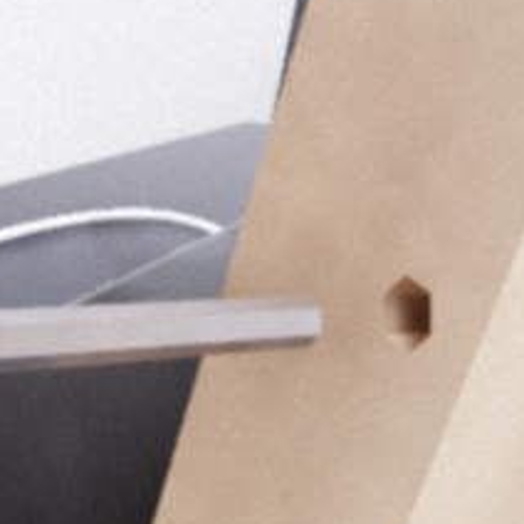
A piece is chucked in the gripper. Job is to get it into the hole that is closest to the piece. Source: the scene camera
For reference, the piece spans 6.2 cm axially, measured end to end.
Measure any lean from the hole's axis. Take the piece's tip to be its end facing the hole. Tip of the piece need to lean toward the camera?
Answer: No

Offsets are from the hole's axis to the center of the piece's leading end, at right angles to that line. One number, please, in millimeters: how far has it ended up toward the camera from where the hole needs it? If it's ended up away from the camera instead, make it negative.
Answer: +4 mm

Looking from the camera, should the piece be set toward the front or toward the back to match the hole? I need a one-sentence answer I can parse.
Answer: It should be set toward the back.
